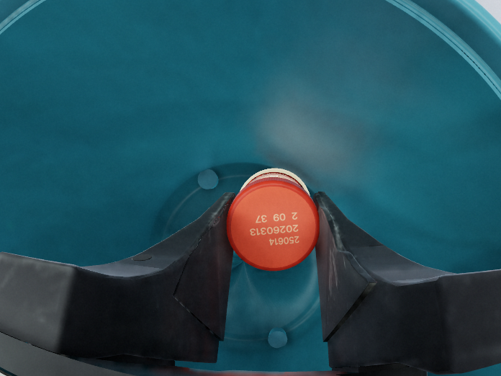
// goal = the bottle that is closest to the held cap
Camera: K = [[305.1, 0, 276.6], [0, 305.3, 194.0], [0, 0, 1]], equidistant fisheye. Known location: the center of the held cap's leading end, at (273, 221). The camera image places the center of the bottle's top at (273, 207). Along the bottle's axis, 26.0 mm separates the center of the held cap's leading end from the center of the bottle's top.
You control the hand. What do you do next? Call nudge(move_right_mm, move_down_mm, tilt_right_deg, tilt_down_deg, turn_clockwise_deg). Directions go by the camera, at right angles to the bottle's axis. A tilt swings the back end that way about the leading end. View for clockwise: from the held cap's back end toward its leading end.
nudge(0.1, -6.0, -1, -12, 0)
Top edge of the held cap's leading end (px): (273, 176)
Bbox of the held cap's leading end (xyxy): [229, 177, 317, 262]
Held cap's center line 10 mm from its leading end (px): (273, 227)
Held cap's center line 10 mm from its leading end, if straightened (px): (273, 222)
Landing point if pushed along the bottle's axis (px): (273, 219)
